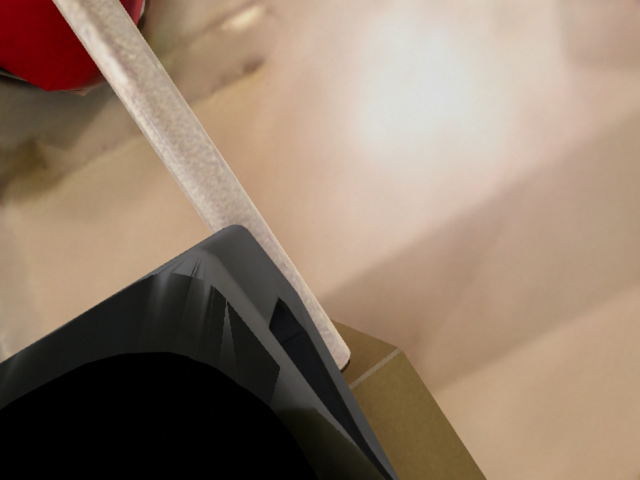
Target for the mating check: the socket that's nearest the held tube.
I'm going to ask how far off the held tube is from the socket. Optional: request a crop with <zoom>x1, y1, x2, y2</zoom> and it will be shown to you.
<zoom>280, 290, 430, 440</zoom>
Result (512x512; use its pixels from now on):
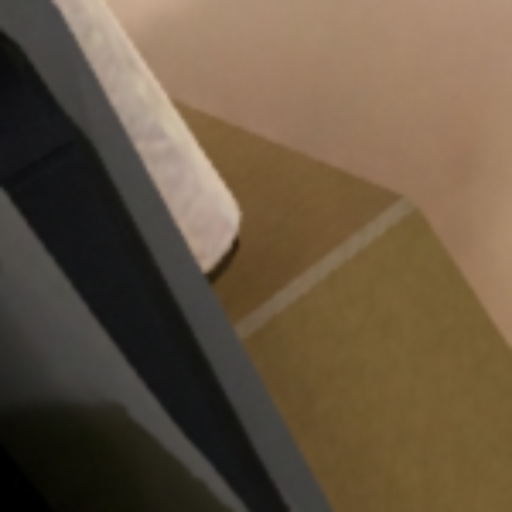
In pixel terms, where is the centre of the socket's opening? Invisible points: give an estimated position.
(155, 291)
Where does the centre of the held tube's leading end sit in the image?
(177, 260)
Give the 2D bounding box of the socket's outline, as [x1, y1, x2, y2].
[73, 230, 238, 354]
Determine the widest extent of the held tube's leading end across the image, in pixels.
162 px
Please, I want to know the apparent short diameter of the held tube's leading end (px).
62 px
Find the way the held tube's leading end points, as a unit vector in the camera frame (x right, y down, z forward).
[0.53, 0.82, 0.23]
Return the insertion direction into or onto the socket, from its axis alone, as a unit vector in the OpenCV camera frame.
[0.54, 0.83, 0.15]
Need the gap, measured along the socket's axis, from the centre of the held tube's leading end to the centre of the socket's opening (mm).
1.5 mm
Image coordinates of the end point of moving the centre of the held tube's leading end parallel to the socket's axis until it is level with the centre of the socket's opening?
(197, 289)
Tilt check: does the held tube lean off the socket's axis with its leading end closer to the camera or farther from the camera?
farther
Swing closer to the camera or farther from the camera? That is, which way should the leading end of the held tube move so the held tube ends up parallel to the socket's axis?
closer
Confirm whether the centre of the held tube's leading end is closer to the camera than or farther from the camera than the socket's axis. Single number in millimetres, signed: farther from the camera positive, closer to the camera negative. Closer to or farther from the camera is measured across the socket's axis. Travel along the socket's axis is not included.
-3.1
